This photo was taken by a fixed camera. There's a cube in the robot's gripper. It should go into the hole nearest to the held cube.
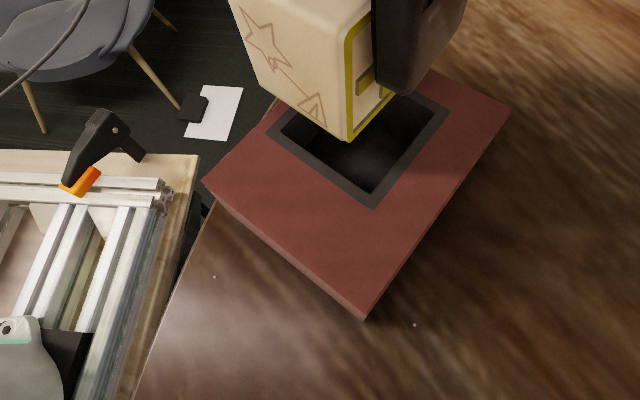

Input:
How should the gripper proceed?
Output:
Shift the cube 5.2 mm right and 6.8 mm towards the camera. Then guide it straight in.
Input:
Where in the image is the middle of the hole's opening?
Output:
(356, 122)
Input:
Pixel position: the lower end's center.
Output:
(337, 77)
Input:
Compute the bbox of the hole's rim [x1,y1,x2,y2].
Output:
[277, 63, 437, 194]
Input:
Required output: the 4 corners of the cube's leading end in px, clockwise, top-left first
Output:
(255, 87), (328, 22), (420, 67), (347, 146)
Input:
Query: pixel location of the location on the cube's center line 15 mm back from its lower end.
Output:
(334, 25)
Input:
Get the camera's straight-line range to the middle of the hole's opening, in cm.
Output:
9.3 cm
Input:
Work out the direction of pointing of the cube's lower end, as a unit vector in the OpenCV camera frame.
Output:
[0.08, 0.42, 0.91]
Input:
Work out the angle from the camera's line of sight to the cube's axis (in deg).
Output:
45°
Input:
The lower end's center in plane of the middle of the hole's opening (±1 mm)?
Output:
no
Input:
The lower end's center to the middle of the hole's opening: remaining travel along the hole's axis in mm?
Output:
10.0 mm
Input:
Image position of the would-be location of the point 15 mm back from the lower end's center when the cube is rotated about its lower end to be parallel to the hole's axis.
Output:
(334, 26)
